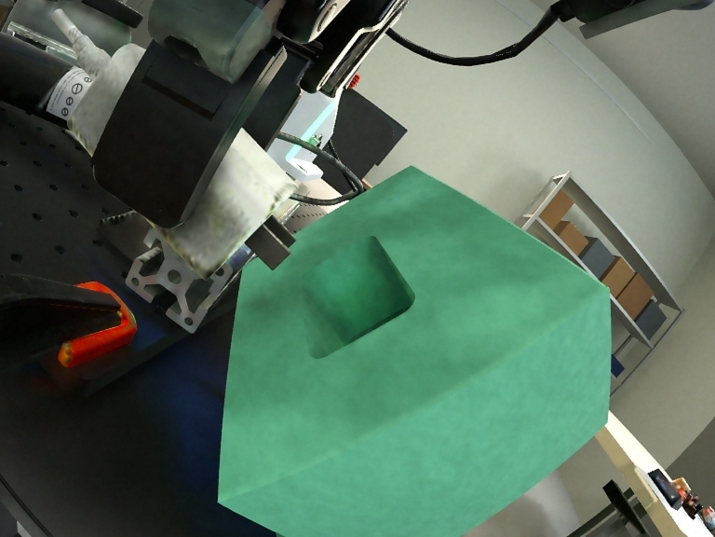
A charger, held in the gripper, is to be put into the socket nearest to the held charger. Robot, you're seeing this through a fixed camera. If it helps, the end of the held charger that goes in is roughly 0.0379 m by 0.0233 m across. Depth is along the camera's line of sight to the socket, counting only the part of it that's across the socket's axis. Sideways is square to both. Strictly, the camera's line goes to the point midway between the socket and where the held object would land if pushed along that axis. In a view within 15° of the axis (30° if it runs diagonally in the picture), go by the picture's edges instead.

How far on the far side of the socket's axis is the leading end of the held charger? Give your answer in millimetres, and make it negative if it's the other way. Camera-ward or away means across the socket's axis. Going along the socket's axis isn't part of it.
-0.5
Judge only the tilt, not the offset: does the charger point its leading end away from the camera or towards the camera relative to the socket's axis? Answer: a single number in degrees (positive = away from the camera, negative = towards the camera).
-14.2
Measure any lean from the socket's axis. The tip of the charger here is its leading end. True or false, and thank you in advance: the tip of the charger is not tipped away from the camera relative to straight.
True
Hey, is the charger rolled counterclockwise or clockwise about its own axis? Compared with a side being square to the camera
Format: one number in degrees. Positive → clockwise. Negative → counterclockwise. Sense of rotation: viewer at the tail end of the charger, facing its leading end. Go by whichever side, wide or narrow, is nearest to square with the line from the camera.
15.5
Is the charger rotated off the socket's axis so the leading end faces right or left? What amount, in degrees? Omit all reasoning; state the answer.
Right, 9.9°
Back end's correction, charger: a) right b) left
a
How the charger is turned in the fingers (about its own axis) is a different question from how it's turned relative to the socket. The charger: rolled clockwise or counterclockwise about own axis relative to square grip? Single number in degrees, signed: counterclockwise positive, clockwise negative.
-0.4
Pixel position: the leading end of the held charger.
[285, 254]
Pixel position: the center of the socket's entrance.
[346, 287]
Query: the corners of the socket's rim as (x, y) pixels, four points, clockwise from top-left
[297, 277], [372, 232], [420, 302], [309, 365]
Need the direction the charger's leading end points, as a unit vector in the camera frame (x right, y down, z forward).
[0.67, 0.70, 0.26]
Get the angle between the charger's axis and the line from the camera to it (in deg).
84.4°
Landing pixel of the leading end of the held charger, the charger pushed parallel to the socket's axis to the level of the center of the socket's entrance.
[323, 305]
